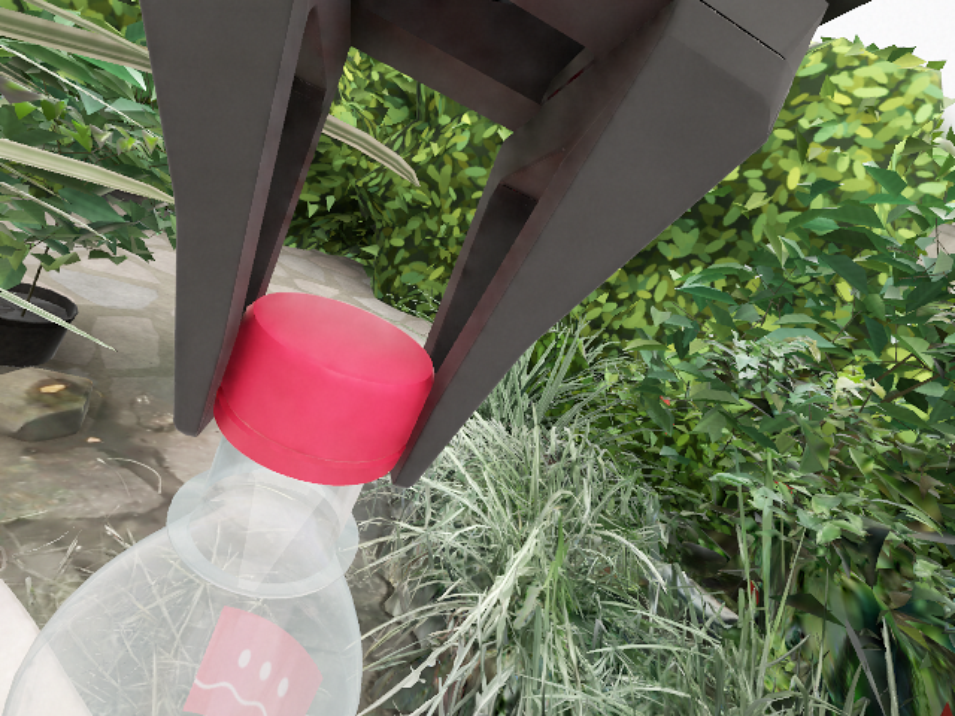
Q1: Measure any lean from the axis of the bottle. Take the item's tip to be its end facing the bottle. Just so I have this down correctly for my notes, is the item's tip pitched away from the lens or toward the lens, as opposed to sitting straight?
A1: Away
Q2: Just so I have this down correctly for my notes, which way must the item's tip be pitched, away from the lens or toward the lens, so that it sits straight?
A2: Toward
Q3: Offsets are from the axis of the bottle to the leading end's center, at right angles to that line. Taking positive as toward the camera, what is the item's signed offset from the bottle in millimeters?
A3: -0.9 mm
